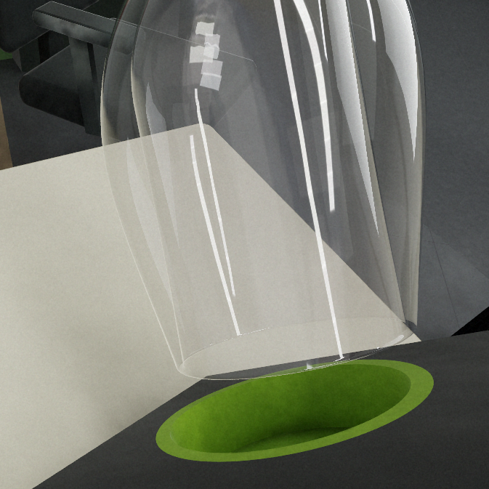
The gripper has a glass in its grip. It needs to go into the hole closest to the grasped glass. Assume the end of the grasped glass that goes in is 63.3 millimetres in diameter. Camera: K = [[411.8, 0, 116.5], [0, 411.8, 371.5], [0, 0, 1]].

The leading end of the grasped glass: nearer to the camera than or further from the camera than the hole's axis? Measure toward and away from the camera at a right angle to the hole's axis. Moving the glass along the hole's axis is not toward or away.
Nearer
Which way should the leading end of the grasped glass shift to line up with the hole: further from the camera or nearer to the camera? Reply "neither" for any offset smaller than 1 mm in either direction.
Further
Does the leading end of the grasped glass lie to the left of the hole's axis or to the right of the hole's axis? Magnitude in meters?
Right, 0.0060 m
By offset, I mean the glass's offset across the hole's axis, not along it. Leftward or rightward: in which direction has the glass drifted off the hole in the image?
Rightward
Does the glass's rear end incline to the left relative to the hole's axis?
No
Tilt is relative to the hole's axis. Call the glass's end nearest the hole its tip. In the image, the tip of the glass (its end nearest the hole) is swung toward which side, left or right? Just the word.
left
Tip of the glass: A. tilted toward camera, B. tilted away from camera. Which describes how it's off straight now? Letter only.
B
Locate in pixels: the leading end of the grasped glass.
(284, 345)
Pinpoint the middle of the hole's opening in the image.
(276, 402)
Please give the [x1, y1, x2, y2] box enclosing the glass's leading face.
[177, 316, 417, 382]
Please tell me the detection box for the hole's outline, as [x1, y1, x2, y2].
[169, 364, 410, 452]
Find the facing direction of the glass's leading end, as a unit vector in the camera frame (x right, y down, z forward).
[0.26, 0.95, 0.19]
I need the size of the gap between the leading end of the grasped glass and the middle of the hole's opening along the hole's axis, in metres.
0.0164 m
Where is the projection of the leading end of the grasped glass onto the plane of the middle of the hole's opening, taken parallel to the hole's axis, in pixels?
(300, 403)
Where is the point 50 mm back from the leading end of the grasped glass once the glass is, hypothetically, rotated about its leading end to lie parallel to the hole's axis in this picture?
(228, 156)
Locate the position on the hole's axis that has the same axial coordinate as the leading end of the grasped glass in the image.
(260, 348)
